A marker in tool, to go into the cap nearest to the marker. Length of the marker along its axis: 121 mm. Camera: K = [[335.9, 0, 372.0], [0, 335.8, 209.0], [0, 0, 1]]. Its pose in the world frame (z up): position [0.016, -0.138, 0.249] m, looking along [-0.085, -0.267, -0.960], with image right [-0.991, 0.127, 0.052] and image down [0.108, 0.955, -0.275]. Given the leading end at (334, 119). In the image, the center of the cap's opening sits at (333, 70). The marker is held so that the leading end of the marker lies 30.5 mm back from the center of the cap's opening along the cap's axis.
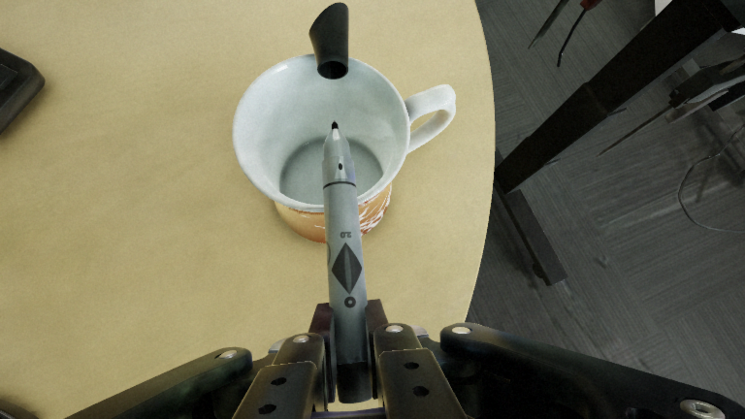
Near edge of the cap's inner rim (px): (332, 60)
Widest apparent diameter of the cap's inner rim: 27 px
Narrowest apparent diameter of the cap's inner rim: 17 px
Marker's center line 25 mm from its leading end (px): (337, 165)
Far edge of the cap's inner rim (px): (333, 78)
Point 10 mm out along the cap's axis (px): (333, 86)
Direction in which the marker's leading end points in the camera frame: [-0.10, -0.94, 0.34]
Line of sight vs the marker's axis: 55°
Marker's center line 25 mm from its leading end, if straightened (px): (335, 167)
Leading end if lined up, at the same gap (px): (334, 122)
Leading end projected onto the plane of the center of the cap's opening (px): (333, 66)
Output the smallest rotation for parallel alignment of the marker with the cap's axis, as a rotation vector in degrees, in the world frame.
[-5, 0, -3]
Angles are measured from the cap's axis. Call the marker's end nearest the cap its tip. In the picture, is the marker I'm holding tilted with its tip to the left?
Yes
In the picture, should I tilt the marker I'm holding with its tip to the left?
No
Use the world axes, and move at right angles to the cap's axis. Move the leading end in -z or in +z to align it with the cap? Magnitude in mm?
3 mm -z
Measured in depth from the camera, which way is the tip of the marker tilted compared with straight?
Away from the camera
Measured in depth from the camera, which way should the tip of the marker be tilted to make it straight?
Toward the camera
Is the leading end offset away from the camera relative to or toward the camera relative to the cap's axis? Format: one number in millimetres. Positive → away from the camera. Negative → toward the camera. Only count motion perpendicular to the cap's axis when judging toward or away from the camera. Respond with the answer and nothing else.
-3
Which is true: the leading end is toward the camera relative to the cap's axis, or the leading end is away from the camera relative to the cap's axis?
Toward
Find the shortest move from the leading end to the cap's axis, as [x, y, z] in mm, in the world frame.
[0.3, -0.1, -2.6]
